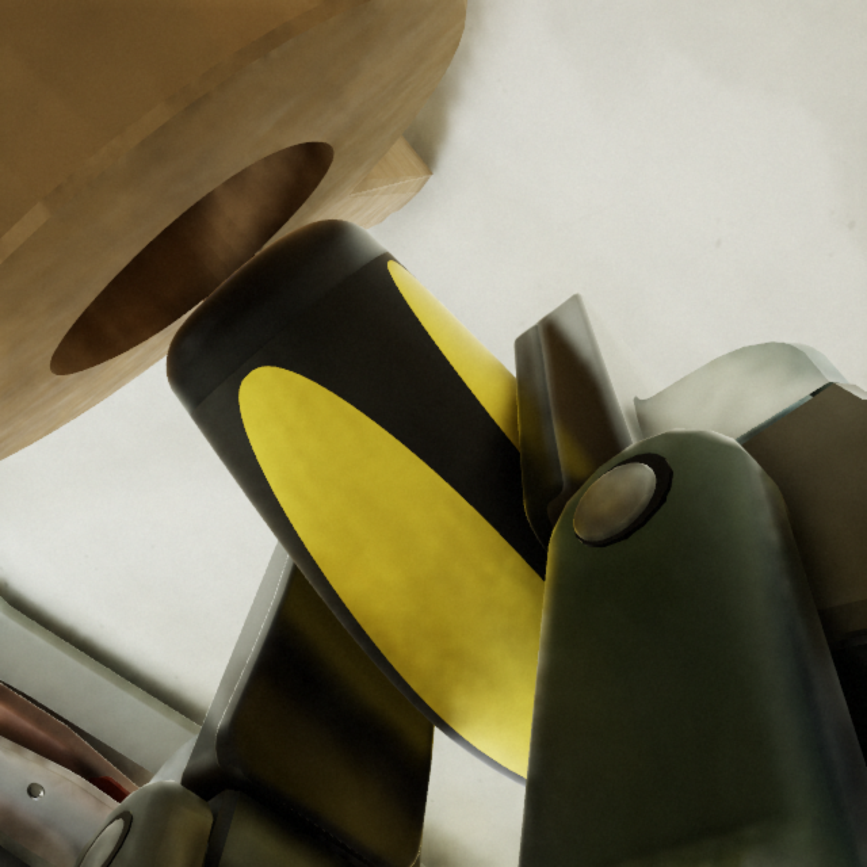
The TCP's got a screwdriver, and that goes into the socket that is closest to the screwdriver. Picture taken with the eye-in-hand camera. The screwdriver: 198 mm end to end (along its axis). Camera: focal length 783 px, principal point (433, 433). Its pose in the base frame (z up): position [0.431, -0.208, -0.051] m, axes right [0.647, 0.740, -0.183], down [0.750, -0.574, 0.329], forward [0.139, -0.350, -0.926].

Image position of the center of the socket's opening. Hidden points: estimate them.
(201, 260)

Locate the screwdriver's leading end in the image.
(240, 272)

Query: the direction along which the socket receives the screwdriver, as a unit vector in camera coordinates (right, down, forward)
[-0.65, -0.75, -0.14]

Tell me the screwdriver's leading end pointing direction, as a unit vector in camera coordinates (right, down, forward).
[-0.64, -0.76, -0.15]

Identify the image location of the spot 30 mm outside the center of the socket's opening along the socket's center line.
(431, 521)

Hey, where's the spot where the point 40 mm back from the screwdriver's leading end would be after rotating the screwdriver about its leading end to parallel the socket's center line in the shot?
(511, 581)

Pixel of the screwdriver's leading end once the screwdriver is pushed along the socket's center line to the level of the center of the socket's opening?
(228, 258)

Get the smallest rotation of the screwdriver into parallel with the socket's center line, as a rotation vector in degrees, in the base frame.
[0, -1, 1]

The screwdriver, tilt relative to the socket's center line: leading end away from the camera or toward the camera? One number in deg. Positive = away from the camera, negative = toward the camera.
-1

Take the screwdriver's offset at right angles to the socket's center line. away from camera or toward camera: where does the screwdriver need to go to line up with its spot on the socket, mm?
toward camera, 7 mm

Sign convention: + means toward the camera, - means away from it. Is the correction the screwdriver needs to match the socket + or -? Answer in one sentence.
The correction is +.

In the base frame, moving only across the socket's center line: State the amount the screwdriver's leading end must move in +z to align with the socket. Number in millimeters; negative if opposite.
7

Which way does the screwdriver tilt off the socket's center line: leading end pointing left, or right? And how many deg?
right, 1 deg

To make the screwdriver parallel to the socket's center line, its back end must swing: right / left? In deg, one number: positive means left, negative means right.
-1

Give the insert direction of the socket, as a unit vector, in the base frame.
[-1.00, 0.00, 0.00]

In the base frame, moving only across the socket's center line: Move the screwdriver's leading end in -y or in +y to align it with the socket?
+y
